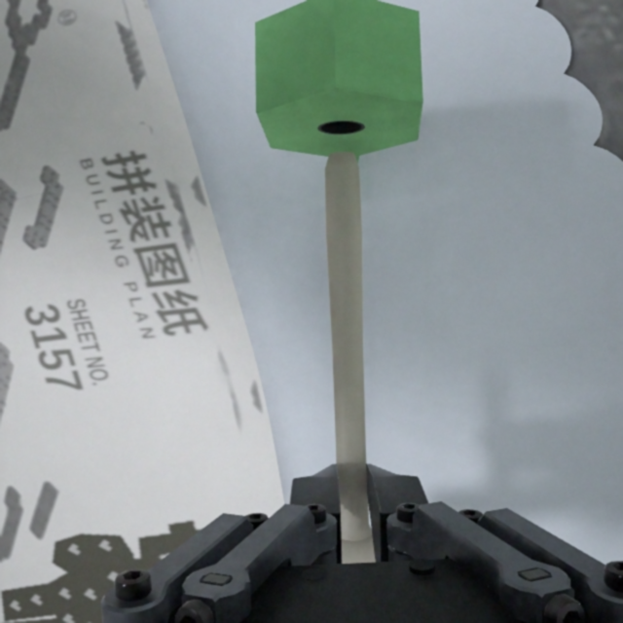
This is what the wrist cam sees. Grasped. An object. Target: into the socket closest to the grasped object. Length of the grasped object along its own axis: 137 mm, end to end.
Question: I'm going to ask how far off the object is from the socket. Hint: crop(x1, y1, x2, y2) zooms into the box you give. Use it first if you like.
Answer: crop(260, 90, 490, 320)
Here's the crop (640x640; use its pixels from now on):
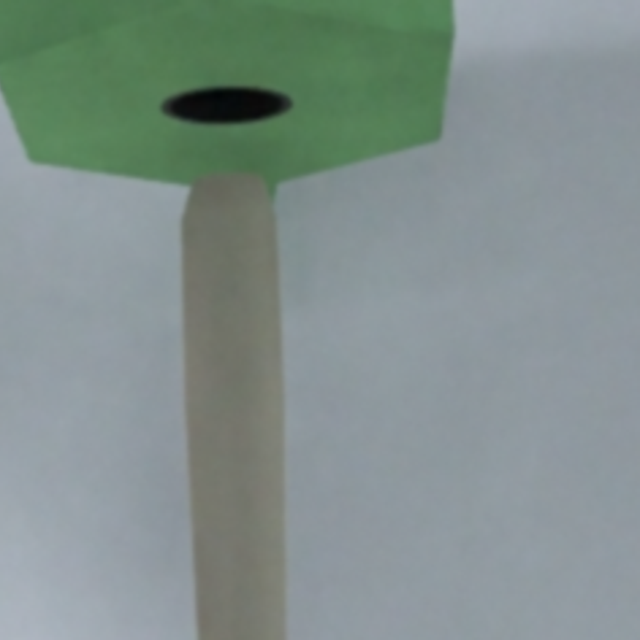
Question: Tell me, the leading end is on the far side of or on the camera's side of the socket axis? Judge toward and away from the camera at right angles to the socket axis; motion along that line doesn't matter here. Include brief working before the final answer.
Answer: Leading end at (227, 173), socket at (226, 105)
Gap along the axis ≈ 6.1 mm
Pushed straight in, it lands at (226, 124)
Its miss has a component of 18.8 px away from the camera
Scale that way ≈ 3.31 px/mm
Offset = 18.8 / 3.31 = 5.7 mm
Answer: Far side
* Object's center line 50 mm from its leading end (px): (240, 581)
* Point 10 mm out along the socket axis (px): (228, 186)
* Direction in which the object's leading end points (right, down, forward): [-0.02, -0.99, 0.16]
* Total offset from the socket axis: 5.7 mm
